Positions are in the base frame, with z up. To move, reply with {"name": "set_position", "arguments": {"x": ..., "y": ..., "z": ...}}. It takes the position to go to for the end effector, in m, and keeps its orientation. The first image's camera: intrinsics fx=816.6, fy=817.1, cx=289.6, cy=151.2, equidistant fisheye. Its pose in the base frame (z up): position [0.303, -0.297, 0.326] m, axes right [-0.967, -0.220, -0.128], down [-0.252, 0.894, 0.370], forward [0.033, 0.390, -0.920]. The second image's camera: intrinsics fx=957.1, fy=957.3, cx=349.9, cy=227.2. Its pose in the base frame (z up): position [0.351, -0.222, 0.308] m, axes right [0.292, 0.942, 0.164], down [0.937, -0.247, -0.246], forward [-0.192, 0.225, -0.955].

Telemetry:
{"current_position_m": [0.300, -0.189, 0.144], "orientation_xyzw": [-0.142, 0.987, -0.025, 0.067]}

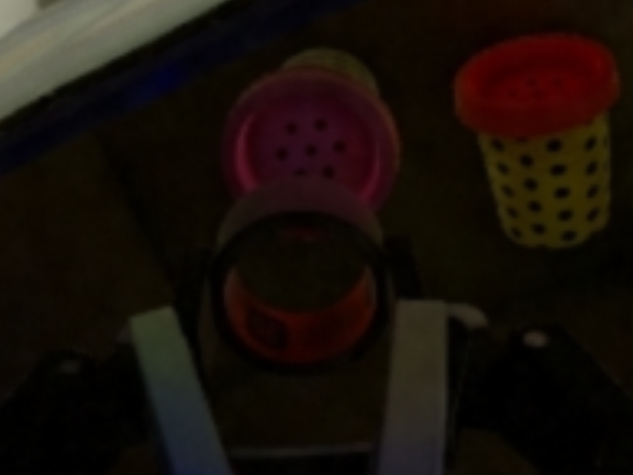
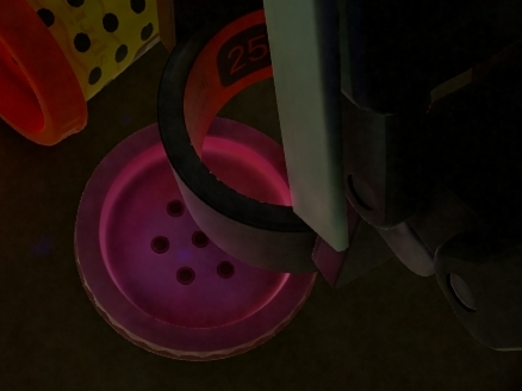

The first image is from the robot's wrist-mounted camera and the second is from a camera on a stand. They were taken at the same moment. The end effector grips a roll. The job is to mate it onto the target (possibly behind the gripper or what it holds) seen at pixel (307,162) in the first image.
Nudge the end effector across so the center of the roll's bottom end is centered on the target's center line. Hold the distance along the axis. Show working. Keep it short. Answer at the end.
Now at [0.300, -0.189, 0.144]
Move by [0.005, -0.020, 0.000]
x: 0.300 + 0.005 = 0.305
y: -0.189 - 0.020 = -0.209
z: 0.144 + 0.000 = 0.144
=> {"name": "set_position", "arguments": {"x": 0.305, "y": -0.209, "z": 0.144}}

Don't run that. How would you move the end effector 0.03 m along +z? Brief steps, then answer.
Now at [0.300, -0.189, 0.144]
Move by [0.000, 0.000, 0.030]
x: 0.300 + 0.000 = 0.300
y: -0.189 + 0.000 = -0.189
z: 0.144 + 0.030 = 0.174
=> {"name": "set_position", "arguments": {"x": 0.300, "y": -0.189, "z": 0.174}}
